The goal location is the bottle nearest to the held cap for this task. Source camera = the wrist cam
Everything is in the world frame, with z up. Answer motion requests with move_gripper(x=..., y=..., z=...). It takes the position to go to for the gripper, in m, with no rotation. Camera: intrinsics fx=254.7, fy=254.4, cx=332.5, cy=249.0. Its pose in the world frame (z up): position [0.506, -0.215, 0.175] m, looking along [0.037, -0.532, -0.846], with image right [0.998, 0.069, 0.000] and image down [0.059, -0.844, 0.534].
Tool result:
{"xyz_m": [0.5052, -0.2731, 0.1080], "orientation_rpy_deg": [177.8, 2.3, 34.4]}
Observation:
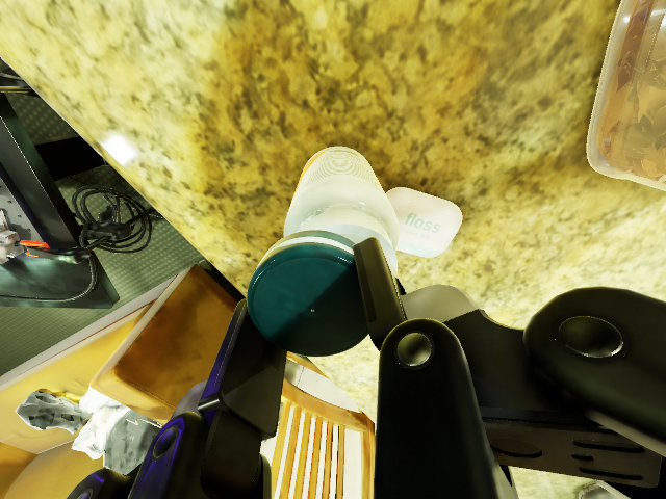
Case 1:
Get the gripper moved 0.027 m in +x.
move_gripper(x=0.5322, y=-0.2731, z=0.1080)

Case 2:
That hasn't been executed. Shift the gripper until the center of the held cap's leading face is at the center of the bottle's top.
move_gripper(x=0.5145, y=-0.2705, z=0.1040)
